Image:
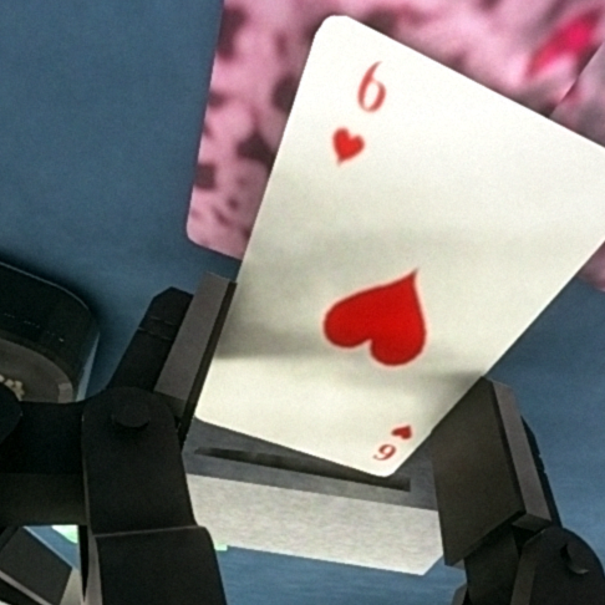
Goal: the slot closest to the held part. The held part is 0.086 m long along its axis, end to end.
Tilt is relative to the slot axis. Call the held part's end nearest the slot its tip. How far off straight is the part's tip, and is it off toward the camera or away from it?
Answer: 10°, toward the camera
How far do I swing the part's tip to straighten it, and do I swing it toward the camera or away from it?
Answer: 10°, away from the camera
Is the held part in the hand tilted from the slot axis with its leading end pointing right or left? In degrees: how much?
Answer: 15 degrees left
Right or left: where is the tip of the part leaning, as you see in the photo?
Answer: left
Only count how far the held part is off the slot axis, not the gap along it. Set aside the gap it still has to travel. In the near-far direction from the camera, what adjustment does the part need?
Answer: Move it nearer the camera.
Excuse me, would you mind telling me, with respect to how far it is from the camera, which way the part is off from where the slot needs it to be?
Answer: Too far from the camera
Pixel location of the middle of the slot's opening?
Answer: x=302, y=465
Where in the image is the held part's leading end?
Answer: x=293, y=448
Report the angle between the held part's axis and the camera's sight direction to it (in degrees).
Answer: 43
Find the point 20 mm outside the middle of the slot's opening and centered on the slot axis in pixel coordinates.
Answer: x=310, y=424
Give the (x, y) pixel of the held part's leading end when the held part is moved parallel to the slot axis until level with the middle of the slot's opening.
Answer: x=291, y=460
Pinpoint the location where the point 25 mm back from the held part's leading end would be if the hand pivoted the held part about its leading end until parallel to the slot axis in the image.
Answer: x=302, y=391
